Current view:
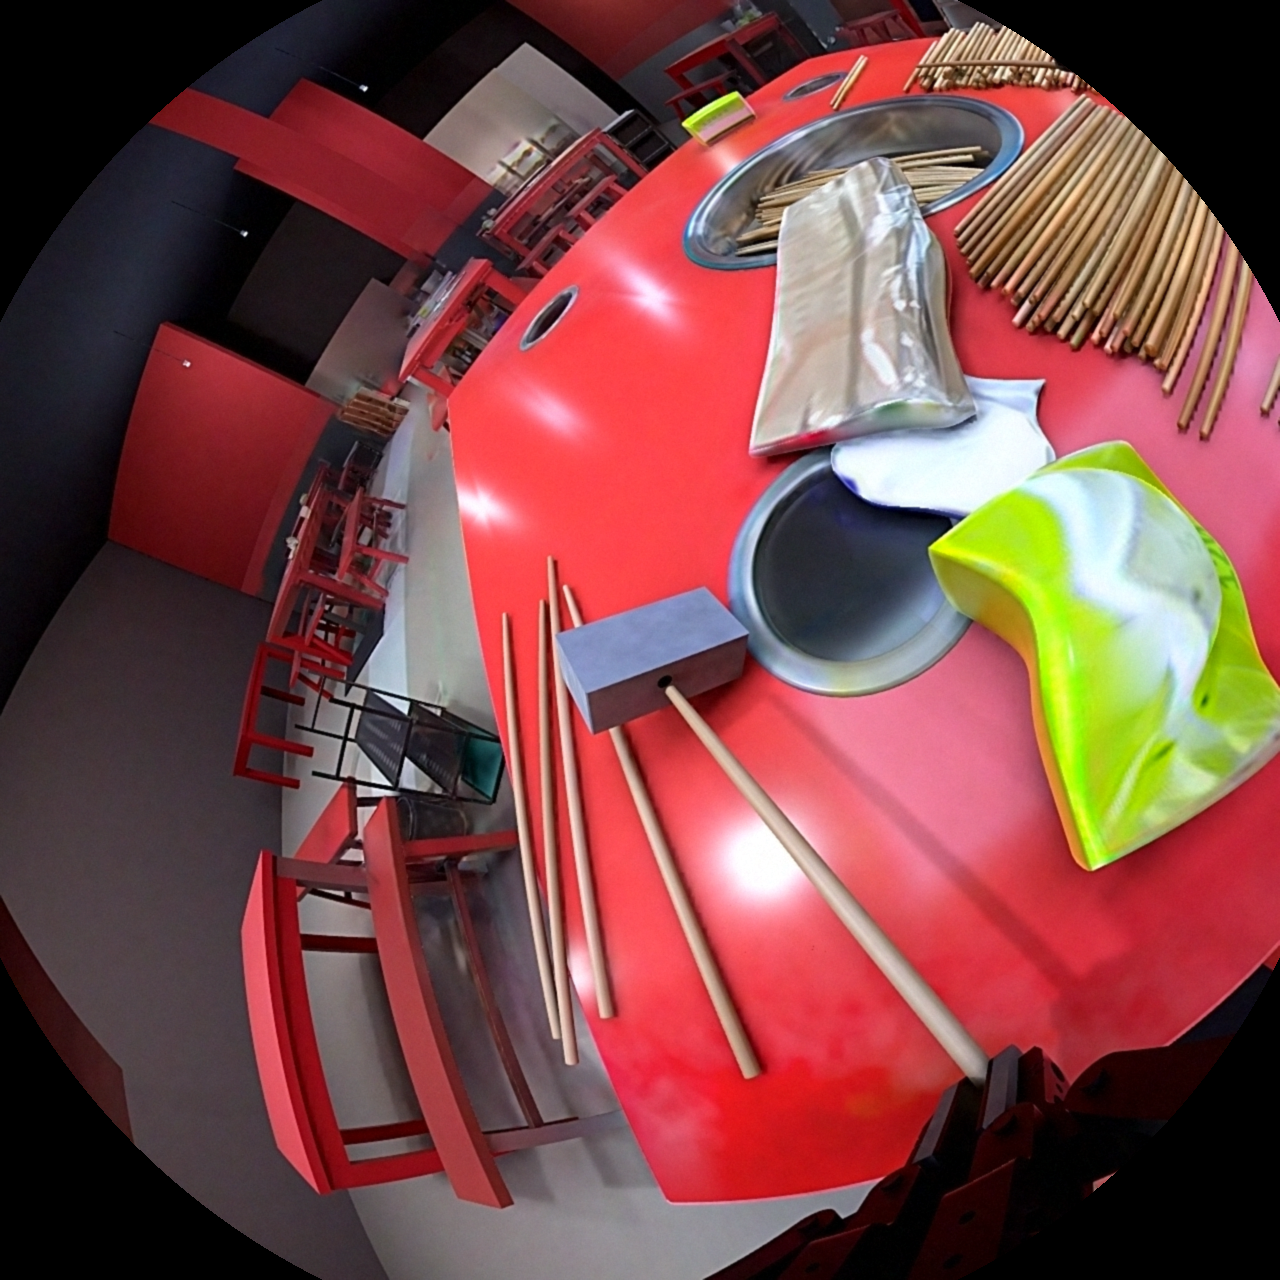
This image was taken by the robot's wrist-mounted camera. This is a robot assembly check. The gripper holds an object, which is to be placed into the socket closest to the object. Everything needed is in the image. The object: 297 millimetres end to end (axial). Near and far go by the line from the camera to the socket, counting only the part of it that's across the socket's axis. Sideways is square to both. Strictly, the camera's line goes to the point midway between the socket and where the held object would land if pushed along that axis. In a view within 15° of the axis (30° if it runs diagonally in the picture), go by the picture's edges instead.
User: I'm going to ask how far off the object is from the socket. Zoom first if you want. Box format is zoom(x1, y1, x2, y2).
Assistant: zoom(630, 660, 730, 760)
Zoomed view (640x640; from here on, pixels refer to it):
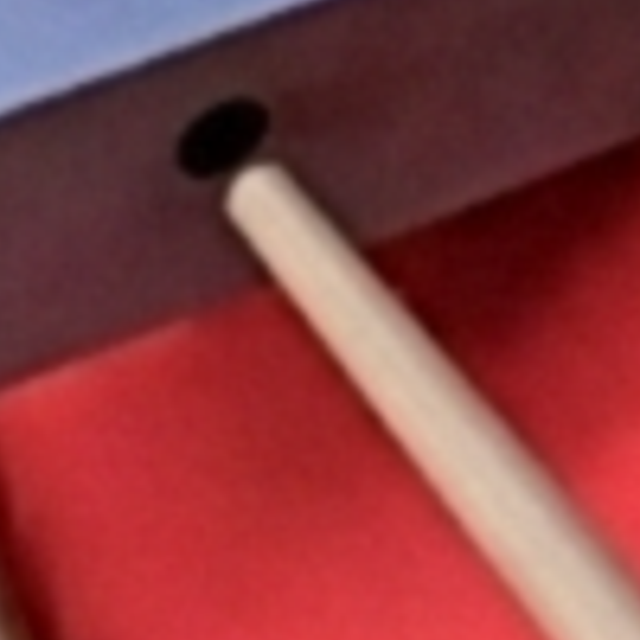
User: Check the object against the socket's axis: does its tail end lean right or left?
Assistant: Right
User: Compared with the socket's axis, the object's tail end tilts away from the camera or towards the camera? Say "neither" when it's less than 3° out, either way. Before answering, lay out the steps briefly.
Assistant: Leading end at (253, 187)
30 mm back along its center line: (518, 515)
If it were straight, that would be at (510, 550)
The difference has a component of 21.7 px towards the camera
At about 8.5 px/mm, that's 21.7 / 8.5 = 2.6 mm
Its tail end leans asin(2.6 / 30) = 5° that way, so its leading end points away from the camera
Answer: Towards
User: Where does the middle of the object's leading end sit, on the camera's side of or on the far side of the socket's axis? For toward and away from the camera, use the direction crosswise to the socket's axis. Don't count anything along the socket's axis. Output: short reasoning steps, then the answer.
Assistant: Leading end at (253, 187), socket at (222, 138)
Gap along the axis ≈ 5.8 mm
Pushed straight in, it lands at (208, 124)
Its miss has a component of 19.3 px towards the camera
Scale that way ≈ 9.76 px/mm
Offset = 19.3 / 9.76 = 2.0 mm
Answer: Camera's side
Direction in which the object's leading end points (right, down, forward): [-0.44, -0.52, 0.73]
